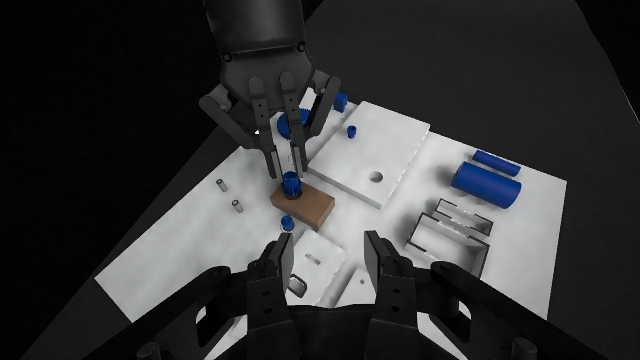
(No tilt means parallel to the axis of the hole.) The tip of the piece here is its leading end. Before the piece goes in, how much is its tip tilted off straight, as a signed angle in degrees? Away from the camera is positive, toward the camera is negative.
-13°
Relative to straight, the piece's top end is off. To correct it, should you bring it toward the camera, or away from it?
toward
